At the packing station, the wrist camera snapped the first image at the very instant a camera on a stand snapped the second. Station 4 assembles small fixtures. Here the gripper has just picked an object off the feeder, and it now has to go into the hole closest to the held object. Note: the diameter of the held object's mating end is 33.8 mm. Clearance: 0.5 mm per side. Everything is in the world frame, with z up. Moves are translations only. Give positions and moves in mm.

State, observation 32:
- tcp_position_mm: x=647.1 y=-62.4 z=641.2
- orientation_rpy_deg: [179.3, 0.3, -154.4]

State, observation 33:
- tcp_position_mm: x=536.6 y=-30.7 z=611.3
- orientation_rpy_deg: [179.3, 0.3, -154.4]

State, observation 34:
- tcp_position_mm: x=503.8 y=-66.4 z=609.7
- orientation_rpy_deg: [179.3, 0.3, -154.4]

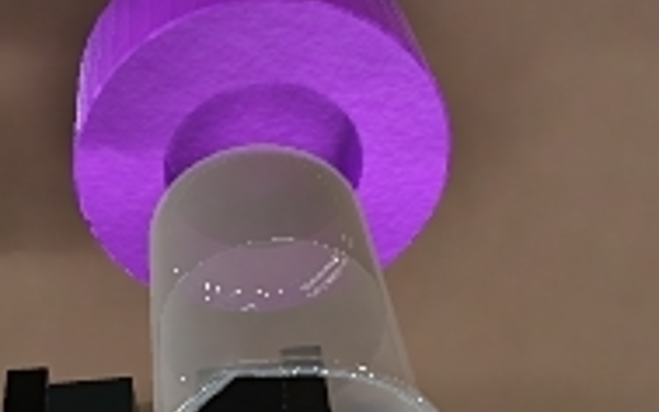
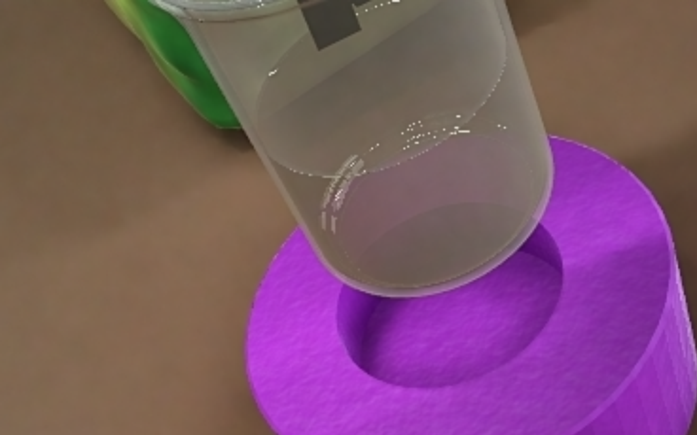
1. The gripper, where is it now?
x=503.8 y=-66.4 z=609.7

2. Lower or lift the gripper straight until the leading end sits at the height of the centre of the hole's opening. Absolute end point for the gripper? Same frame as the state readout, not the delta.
x=503.8 y=-66.4 z=592.0

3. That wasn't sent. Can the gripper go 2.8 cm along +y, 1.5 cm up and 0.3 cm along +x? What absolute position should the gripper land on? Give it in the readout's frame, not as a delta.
x=506.8 y=-38.4 z=624.7
